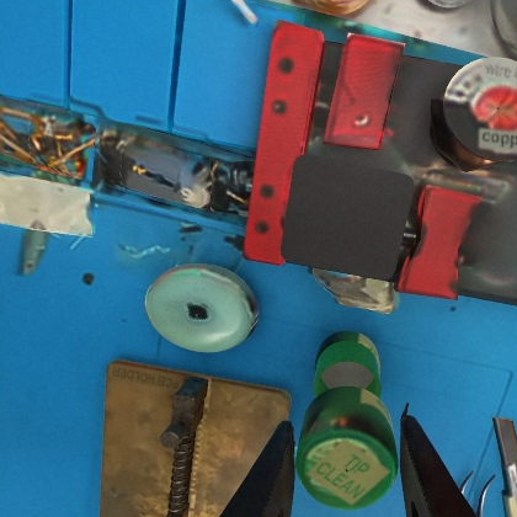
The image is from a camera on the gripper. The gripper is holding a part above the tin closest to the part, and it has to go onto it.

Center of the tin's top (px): (347, 389)
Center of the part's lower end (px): (347, 426)
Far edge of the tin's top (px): (346, 419)
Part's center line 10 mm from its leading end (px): (347, 450)
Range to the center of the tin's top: 12.8 cm
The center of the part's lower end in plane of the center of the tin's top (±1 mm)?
No
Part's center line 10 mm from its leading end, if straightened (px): (347, 451)
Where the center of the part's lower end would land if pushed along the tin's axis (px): (347, 396)
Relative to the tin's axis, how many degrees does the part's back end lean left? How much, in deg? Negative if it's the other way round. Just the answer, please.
0
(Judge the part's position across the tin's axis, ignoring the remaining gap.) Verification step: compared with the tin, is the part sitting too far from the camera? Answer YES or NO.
YES
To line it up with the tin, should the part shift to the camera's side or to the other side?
the camera's side
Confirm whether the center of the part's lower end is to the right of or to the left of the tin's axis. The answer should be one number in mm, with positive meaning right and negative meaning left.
0
